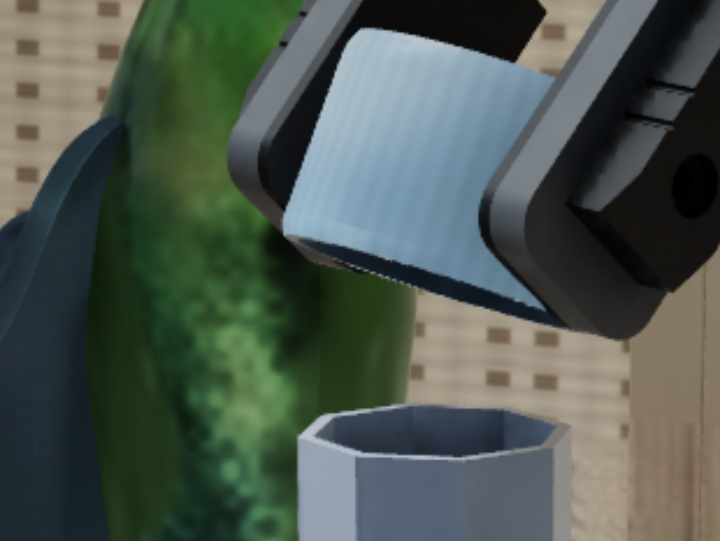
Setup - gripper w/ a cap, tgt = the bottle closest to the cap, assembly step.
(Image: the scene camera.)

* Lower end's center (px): (437, 284)
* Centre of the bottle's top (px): (435, 431)
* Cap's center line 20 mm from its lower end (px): (496, 98)
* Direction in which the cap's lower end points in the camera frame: [-0.30, 0.95, -0.07]
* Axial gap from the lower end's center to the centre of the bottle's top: 15.4 mm
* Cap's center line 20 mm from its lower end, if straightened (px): (437, 90)
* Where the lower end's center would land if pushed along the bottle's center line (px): (437, 431)
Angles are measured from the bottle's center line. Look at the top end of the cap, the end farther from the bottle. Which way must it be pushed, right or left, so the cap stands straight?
Left
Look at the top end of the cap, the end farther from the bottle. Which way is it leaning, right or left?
Right
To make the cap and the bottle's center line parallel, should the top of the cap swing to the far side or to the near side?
Near side
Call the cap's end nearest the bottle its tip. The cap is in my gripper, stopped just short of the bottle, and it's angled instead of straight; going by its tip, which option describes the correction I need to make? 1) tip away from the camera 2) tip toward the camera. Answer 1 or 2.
1
